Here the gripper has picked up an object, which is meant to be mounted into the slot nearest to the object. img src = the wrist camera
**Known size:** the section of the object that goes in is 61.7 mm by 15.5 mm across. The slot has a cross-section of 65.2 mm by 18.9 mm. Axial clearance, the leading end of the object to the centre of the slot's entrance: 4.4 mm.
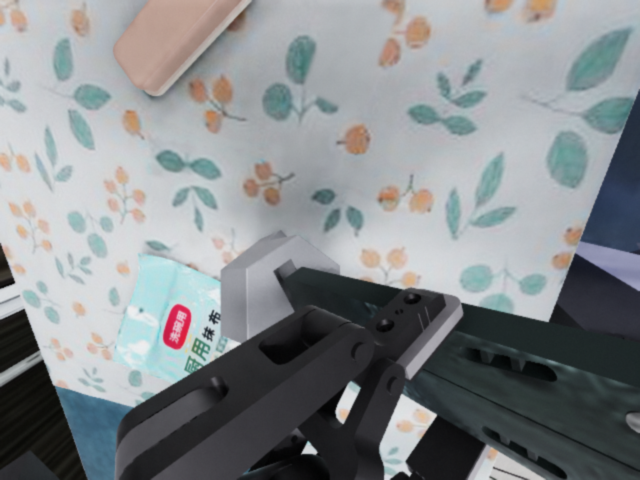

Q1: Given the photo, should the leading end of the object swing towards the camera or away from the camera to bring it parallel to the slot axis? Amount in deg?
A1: 2° towards
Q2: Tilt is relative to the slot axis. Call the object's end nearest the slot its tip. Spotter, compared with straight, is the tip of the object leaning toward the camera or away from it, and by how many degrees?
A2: Away from the camera, 2°
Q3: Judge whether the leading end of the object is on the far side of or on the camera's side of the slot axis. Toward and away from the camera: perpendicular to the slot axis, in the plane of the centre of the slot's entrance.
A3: far side
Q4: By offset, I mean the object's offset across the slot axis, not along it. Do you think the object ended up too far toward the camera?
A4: No
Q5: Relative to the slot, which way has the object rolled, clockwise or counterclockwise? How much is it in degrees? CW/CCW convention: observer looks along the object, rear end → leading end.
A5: 0°
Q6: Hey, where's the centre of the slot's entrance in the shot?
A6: (300, 300)
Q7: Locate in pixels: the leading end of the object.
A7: (305, 304)
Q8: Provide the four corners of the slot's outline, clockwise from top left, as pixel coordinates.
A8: (273, 271), (290, 258), (325, 325), (310, 341)
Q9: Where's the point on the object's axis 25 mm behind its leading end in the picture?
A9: (324, 312)
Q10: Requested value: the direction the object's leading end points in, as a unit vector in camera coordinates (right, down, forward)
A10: [-0.59, -0.04, 0.81]
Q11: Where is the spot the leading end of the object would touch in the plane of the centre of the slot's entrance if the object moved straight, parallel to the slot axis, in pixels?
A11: (302, 303)
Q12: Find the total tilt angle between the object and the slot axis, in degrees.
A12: 10
